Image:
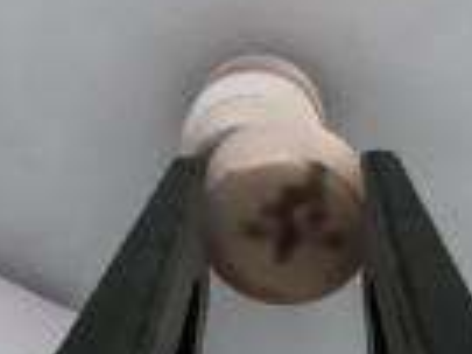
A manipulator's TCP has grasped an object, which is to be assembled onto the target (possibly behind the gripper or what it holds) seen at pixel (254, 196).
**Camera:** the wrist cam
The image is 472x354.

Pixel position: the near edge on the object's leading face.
(287, 114)
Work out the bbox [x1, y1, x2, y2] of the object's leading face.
[203, 114, 366, 258]
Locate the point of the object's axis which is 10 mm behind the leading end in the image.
(284, 235)
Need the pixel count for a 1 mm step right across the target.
6.1
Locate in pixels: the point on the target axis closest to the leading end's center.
(253, 204)
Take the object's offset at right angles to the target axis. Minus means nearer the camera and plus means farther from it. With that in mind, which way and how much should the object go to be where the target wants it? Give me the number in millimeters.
+3.0 mm
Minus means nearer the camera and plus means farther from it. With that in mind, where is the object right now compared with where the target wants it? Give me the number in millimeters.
-3.0 mm
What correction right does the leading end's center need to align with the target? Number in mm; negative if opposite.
-4.9
